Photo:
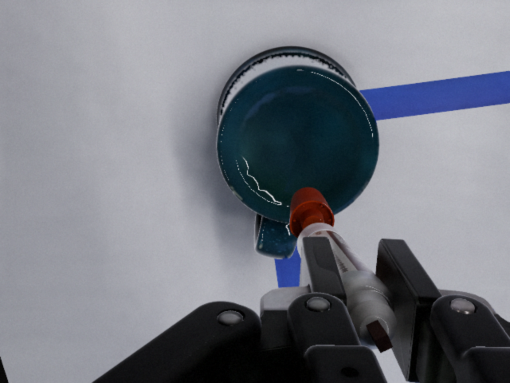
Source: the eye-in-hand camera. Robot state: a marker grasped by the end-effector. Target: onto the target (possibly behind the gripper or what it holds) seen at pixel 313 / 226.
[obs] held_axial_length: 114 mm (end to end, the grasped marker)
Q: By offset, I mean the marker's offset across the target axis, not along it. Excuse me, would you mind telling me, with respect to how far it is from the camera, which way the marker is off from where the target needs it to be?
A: Too far from the camera
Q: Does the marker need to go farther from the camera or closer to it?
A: Closer to the camera, by 6 mm.
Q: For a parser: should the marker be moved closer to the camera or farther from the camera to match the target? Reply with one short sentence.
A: It should be moved closer to the camera.
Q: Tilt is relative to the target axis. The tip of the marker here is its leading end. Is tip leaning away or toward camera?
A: away
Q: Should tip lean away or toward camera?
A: toward
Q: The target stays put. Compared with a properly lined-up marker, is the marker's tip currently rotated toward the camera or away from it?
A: The tip is rotated 11.9° away from the camera.
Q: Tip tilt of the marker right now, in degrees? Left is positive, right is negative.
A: +4.1°
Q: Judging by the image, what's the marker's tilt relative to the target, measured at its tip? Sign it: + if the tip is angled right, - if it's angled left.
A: -4.1°
